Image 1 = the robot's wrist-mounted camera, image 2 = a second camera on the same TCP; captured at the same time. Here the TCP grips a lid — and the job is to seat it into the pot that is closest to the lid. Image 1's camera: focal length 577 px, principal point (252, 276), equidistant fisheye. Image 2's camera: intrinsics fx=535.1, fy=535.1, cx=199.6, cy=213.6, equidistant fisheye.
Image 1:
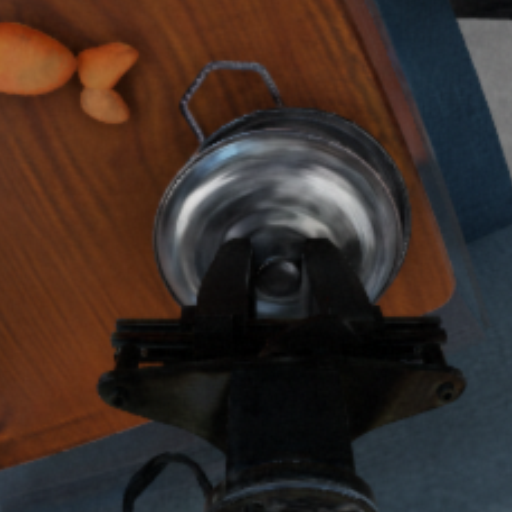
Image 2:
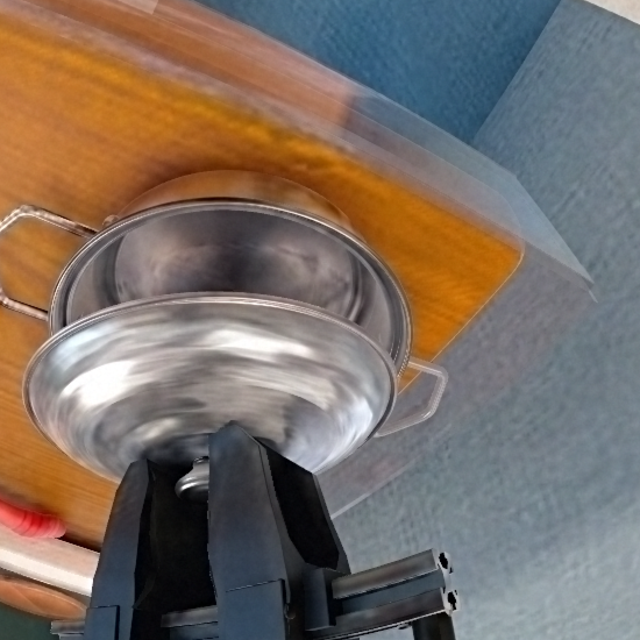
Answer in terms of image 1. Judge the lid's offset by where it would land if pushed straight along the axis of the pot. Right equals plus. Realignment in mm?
5 mm
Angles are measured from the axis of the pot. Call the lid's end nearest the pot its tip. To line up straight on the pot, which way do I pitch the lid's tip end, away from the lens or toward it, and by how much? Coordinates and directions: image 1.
Away from the lens, 8°
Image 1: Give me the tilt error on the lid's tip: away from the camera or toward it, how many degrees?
Toward the camera, 8°
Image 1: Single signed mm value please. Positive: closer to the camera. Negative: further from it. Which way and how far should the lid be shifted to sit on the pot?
1
